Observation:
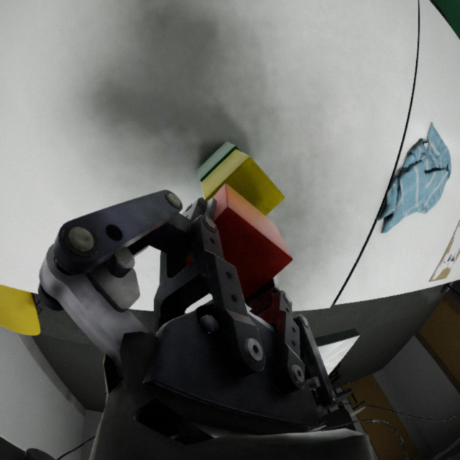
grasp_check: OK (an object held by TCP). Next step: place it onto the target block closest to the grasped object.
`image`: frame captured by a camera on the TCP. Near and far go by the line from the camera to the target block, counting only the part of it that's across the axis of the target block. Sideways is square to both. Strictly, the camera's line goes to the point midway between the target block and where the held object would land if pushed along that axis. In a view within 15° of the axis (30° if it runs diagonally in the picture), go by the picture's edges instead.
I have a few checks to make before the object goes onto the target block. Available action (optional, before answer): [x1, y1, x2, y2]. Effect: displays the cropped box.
[130, 110, 360, 340]
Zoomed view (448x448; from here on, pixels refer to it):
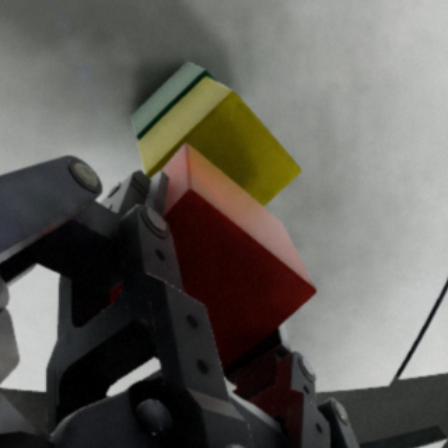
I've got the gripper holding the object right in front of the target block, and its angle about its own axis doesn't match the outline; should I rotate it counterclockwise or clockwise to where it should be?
Rotate it 6.3° clockwise.
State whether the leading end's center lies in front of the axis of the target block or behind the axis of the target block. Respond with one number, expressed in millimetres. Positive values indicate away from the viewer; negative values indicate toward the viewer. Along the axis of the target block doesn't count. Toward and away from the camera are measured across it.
3.6
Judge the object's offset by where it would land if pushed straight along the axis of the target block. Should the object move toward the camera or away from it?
toward
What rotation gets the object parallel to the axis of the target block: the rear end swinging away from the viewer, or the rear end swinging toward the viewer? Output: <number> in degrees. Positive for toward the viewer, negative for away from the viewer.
-6.0
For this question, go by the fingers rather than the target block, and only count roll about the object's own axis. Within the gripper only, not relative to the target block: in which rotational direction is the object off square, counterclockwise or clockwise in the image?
Counterclockwise
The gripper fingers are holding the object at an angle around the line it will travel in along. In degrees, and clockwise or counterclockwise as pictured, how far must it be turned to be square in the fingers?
7.3 degrees, clockwise
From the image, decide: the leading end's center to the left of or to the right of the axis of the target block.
left
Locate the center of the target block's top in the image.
(228, 172)
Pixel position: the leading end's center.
(193, 230)
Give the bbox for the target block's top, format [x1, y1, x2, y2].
[144, 89, 303, 246]
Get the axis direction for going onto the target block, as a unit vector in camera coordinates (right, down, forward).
[-0.20, -0.46, 0.87]
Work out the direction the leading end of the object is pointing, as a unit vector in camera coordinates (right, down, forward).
[-0.04, -0.44, 0.90]
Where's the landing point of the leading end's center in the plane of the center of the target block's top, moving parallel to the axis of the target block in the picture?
(183, 208)
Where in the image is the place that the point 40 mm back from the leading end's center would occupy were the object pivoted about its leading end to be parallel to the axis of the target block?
(218, 288)
